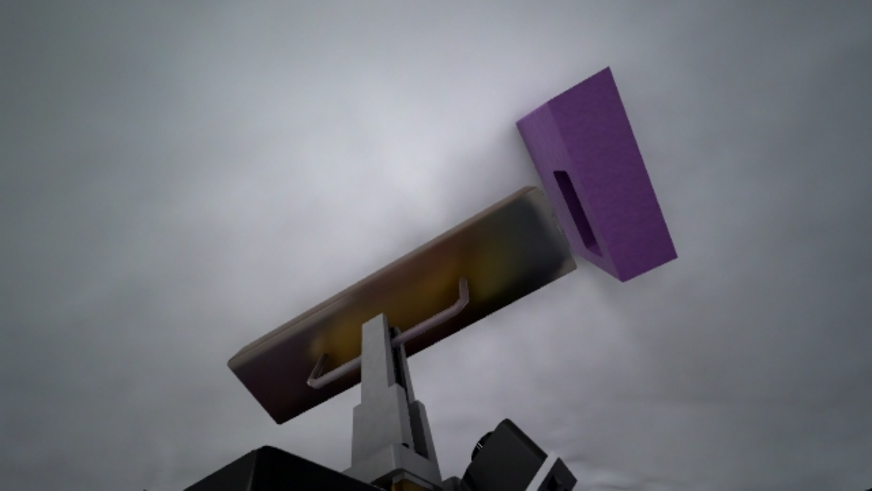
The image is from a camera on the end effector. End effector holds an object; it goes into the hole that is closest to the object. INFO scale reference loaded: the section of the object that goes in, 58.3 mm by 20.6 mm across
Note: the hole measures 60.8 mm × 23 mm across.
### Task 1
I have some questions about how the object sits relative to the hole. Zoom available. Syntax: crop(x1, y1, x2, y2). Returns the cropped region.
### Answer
crop(250, 10, 680, 440)
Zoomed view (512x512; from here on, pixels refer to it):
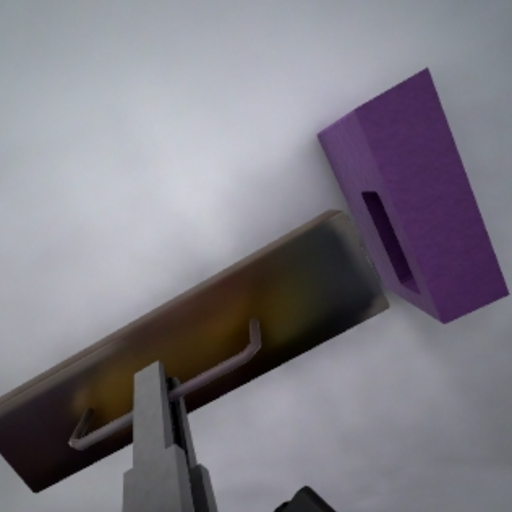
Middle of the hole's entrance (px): (390, 242)
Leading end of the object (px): (361, 256)
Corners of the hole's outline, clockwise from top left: (360, 191), (377, 191), (422, 296), (400, 284)
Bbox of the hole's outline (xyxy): [360, 191, 422, 296]
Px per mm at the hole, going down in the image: 1.9
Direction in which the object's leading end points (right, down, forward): [0.87, -0.49, -0.10]
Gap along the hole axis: 18 mm
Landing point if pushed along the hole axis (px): (394, 240)
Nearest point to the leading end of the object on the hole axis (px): (358, 258)
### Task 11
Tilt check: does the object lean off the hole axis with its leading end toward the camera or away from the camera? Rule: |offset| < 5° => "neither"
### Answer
neither
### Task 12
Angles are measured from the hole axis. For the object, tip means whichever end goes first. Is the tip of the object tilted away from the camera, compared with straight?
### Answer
Yes
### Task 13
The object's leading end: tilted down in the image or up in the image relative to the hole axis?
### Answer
Up
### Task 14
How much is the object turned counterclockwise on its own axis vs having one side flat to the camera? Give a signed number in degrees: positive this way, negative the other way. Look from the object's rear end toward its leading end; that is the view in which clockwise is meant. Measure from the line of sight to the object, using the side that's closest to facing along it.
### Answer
-20
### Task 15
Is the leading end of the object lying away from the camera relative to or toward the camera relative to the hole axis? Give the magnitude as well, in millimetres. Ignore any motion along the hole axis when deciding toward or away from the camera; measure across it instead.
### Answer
Can't tell exactly from this view: somewhere between 13 mm toward and 1 mm toward. I'd look again from closer, or from another side.
